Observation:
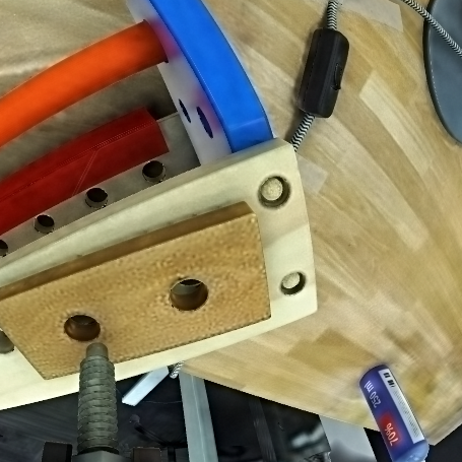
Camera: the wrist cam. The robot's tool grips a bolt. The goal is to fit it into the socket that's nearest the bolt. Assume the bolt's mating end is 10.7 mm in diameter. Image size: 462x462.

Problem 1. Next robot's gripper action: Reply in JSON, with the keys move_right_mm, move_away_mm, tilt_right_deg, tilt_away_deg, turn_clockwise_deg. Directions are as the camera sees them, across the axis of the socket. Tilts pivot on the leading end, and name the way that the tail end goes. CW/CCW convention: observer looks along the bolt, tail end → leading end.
{"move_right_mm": -5.6, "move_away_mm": -4.3, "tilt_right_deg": -3, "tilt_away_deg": 1, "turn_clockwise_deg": 0}
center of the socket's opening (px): (82, 329)
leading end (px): (96, 349)
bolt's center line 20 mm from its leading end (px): (97, 399)
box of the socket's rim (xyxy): [63, 315, 100, 342]
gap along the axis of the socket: 5 mm
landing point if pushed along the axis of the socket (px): (97, 339)
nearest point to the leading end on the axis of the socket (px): (80, 339)
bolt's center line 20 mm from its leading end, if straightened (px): (93, 399)
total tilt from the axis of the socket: 3 deg
